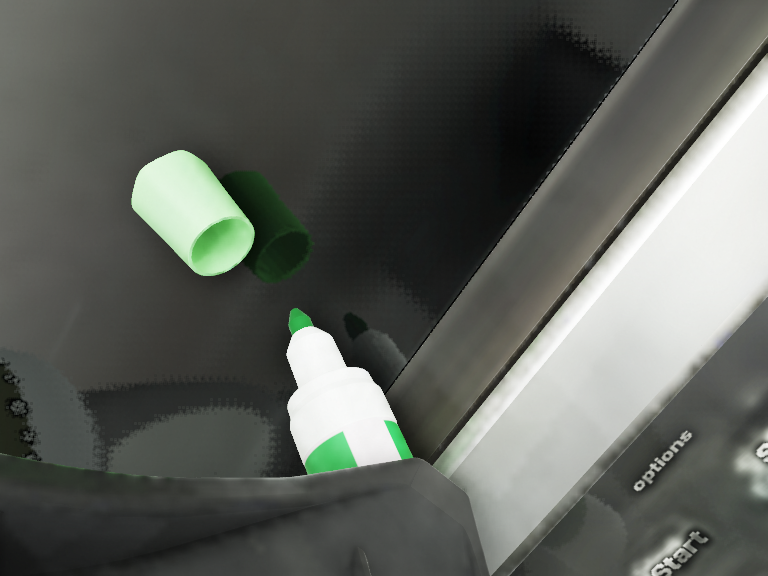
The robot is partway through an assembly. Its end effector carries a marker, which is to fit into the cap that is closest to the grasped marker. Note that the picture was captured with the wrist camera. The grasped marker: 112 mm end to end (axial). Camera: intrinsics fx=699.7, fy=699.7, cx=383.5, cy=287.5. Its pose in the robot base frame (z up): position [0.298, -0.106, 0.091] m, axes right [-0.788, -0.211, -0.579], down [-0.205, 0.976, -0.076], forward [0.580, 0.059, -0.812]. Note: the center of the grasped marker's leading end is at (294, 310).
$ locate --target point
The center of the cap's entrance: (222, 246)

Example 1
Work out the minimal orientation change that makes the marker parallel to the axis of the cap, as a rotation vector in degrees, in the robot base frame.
[-4, -7, 13]

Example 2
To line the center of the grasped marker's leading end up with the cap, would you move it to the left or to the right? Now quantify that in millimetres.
Left, 2 mm

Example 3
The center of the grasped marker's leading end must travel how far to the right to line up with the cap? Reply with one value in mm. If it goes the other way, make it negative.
-2

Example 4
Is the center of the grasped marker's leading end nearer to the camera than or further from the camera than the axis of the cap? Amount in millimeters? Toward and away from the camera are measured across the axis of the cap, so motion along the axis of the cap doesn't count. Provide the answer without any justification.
0 mm

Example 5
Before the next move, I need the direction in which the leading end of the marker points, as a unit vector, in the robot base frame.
[0.77, -0.62, -0.14]

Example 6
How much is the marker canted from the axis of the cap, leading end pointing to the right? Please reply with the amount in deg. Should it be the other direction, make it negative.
+15.1

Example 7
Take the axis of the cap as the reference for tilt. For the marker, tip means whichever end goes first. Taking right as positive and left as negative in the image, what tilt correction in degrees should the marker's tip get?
-15.1°

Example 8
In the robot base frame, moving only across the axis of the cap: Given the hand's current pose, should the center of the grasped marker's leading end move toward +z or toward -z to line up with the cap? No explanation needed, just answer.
+z

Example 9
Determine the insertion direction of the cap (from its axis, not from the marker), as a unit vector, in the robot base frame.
[0.90, -0.44, 0.00]
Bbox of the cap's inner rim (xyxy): [191, 218, 251, 273]
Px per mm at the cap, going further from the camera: 3.2
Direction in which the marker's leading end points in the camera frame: [-0.40, -0.75, 0.52]
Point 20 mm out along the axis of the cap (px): (273, 306)
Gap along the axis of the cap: 24 mm
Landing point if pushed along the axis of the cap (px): (231, 238)
